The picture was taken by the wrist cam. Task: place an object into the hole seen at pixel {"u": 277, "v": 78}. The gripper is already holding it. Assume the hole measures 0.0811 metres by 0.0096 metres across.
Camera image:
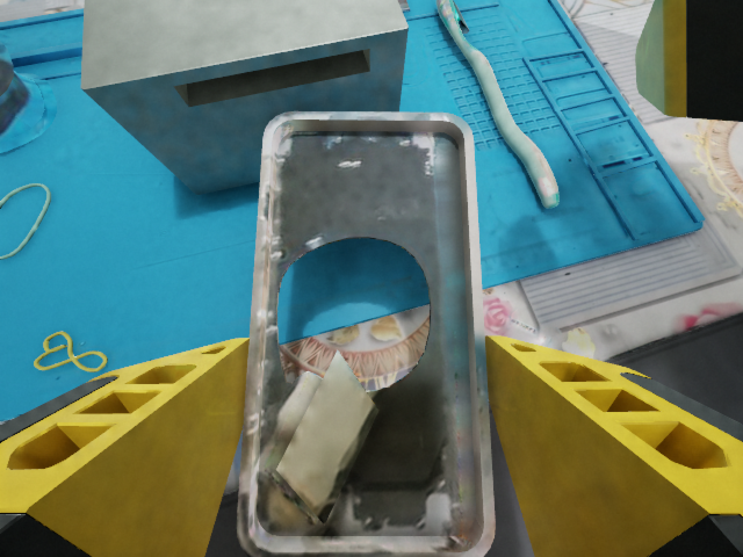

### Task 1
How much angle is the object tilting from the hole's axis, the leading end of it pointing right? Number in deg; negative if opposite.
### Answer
15
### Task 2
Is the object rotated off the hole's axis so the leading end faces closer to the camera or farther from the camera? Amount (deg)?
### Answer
7 degrees closer
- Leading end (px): (368, 119)
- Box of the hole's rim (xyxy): [173, 48, 369, 107]
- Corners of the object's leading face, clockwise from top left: (279, 111), (457, 112), (451, 126), (286, 125)
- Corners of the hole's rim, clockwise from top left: (173, 86), (369, 48), (369, 71), (188, 107)
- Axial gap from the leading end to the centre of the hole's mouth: 32 mm
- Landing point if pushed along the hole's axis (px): (350, 60)
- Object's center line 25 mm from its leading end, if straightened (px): (385, 171)
